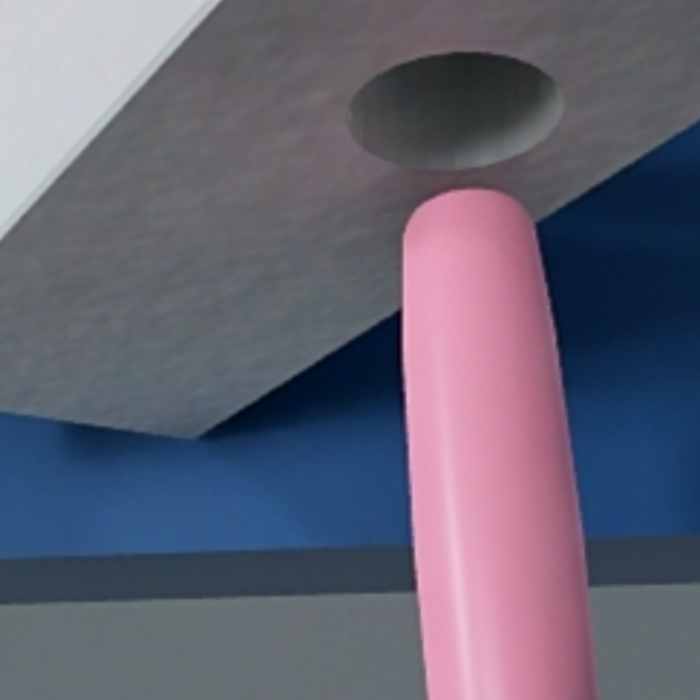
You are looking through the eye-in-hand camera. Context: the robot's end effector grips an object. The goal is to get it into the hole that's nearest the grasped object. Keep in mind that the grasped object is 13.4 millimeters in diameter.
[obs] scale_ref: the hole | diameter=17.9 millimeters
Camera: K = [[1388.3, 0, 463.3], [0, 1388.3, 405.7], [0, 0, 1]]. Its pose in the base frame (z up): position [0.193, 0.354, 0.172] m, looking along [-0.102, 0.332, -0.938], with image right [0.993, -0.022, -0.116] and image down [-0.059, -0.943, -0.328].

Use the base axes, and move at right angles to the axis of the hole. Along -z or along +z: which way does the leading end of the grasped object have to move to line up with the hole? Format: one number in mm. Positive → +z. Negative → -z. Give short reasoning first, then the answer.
Move right ≈ -0.2 mm, along [1.00, 0.06, -0.07]
Move farther from the camera ≈ -11.3 mm, along [-0.07, 0.00, -1.00]
z: -0.2 × -0.07 + -11.3 × -1.0 = 11.3 mm
Answer: 11.3

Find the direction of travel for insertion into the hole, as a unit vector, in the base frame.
[-0.06, 1.00, 0.00]

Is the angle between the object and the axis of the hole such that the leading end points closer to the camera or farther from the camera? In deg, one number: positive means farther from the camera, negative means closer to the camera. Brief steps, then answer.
If it were straight, the object would be seen about 63° from end-on
It's seen about 58° from end-on
Its tail end leans 63 - 58 = 5° closer to the camera, so its leading end points farther from the camera
Answer: 5

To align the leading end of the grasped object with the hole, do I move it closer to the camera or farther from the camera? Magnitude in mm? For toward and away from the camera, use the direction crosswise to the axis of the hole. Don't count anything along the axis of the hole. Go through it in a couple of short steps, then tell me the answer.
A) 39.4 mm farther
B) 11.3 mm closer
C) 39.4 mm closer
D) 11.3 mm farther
Leading end at (467, 222), hole at (455, 115)
Gap along the axis ≈ 4.1 mm
Pushed straight in, it lands at (464, 181)
Its miss has a component of 66.9 px farther from the camera
Scale that way ≈ 5.9 px/mm
Offset = 66.9 / 5.9 = 11.3 mm
Answer: B
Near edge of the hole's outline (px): (449, 52)
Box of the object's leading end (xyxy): [402, 185, 533, 255]
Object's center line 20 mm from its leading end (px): (487, 426)
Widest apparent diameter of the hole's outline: 218 px
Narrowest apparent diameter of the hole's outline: 117 px
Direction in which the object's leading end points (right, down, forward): [-0.08, -0.91, 0.41]
